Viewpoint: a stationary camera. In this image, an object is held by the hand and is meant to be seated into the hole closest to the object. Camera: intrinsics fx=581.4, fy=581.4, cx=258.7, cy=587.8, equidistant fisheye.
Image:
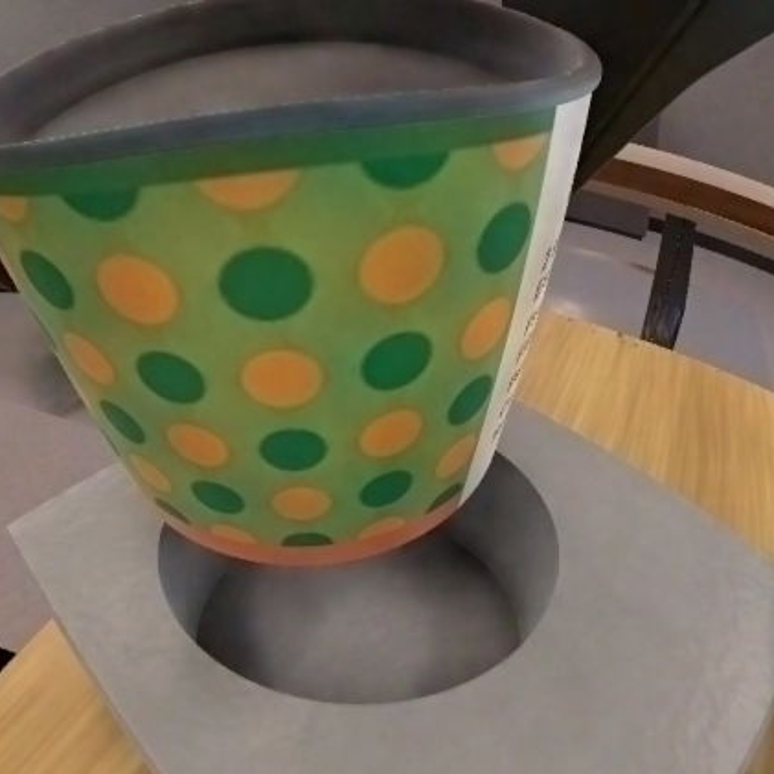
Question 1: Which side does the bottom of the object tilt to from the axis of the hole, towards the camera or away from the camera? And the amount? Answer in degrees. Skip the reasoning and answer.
Away, 15 degrees
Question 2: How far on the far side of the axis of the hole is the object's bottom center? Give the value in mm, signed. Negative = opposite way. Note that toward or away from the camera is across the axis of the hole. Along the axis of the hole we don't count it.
13.8
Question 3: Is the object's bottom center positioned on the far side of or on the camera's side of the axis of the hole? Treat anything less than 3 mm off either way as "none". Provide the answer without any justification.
Far side
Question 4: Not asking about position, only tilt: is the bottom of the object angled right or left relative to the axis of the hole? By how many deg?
0 degrees
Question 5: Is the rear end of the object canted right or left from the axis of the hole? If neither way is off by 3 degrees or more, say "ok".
ok
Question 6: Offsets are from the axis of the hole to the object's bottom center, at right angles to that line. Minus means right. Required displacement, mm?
-6.9 mm
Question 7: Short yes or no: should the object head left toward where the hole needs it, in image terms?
No
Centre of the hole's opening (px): x=358, y=522
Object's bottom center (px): x=306, y=395
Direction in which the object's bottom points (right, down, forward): [0.14, 0.41, 0.90]
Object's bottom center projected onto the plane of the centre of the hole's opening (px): x=313, y=469
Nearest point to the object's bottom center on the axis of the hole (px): x=356, y=443
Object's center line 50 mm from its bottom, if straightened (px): x=266, y=66
